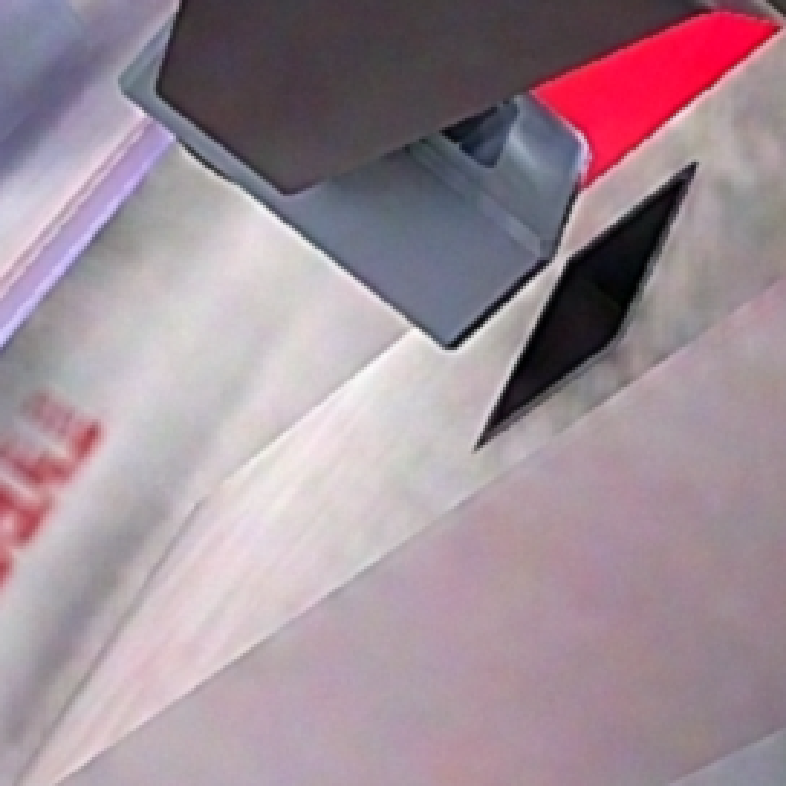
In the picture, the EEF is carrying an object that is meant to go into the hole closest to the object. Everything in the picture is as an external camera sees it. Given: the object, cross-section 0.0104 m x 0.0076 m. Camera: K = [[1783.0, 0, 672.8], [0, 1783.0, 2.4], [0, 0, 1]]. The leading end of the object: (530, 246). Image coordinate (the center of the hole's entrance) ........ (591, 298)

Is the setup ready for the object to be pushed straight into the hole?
Not yet. Turn the object 9 degrees clockwise, as seen from its tail end. Then slide it straight in.
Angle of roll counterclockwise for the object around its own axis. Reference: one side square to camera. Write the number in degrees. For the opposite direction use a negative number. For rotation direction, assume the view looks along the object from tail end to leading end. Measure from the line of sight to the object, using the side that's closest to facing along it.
-34
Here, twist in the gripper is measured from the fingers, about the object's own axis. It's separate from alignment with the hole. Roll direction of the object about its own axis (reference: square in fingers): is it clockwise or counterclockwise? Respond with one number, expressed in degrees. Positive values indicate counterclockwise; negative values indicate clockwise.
+11
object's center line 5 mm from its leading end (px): (449, 180)
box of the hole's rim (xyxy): [487, 172, 688, 432]
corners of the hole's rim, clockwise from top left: (570, 263), (688, 172), (615, 340), (487, 432)
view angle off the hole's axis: 75 degrees
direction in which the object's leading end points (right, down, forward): [0.74, 0.64, 0.19]
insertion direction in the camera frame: [0.73, 0.66, 0.18]
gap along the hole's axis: 3.9 mm
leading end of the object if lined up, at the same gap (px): (531, 247)
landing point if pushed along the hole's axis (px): (589, 297)
